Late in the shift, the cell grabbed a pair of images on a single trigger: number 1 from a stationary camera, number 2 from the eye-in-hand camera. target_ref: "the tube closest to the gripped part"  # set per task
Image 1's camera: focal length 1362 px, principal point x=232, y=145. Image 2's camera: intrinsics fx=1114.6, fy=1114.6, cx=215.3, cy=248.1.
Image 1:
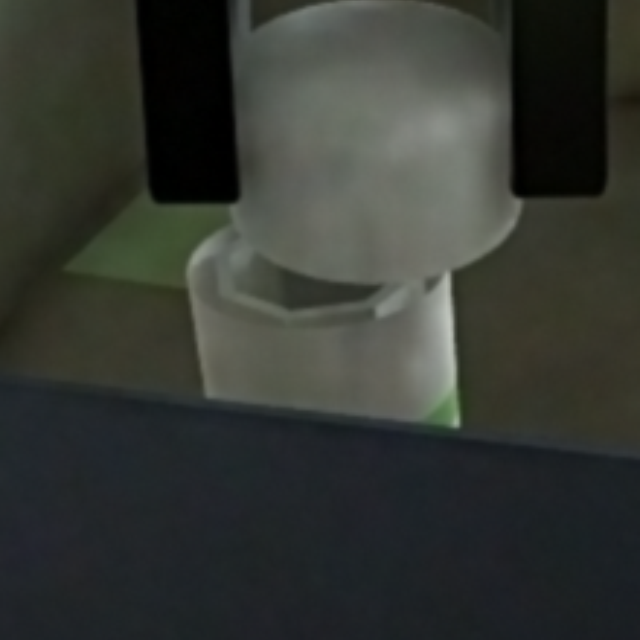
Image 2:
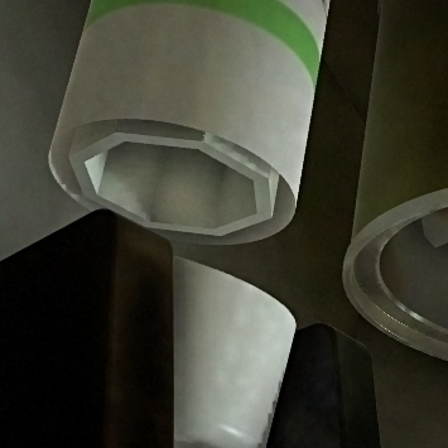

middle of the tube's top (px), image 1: x=316, y=261
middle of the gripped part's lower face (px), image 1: x=374, y=199
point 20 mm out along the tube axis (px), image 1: x=297, y=56
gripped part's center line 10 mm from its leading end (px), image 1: x=369, y=99
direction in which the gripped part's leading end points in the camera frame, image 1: [0.10, 0.84, 0.54]
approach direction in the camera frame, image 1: [0.11, 0.90, 0.42]
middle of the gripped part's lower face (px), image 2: x=173, y=292
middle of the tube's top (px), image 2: x=171, y=188
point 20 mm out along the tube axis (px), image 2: x=129, y=395
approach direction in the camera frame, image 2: [0.17, -0.90, 0.41]
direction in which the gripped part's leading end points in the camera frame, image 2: [0.25, -0.92, 0.30]
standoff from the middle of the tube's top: 7.6 mm
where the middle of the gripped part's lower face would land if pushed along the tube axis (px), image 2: x=187, y=220
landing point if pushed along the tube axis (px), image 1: x=379, y=276
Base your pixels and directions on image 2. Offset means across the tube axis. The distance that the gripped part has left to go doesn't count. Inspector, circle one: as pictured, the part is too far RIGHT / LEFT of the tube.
Right
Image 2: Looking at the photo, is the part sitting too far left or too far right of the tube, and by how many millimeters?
Too far right, 2.0 mm
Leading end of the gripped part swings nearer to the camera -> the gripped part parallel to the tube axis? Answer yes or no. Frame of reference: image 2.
no
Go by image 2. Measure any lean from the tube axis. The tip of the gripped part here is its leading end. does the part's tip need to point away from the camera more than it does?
yes
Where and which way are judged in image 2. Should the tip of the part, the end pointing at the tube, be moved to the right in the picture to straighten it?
No
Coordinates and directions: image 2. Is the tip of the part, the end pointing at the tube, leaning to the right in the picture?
Yes
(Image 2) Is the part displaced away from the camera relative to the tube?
Yes
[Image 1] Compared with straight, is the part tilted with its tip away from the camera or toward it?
It's tilted with its tip away from the camera.
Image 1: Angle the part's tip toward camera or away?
toward
